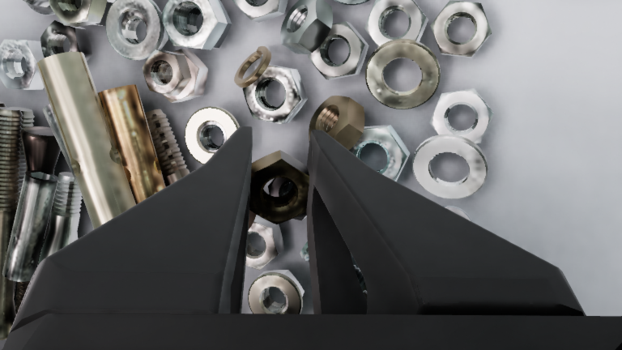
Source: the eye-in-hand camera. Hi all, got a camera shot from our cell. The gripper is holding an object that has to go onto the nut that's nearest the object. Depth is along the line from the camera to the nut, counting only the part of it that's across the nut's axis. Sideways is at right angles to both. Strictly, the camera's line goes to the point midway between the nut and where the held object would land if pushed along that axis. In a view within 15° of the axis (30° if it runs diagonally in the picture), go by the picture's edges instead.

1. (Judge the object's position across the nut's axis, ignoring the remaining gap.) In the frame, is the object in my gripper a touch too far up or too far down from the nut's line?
up
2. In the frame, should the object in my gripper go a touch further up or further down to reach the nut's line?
down
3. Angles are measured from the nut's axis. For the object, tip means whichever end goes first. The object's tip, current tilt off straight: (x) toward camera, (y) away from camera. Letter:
y
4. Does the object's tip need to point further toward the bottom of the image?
Yes
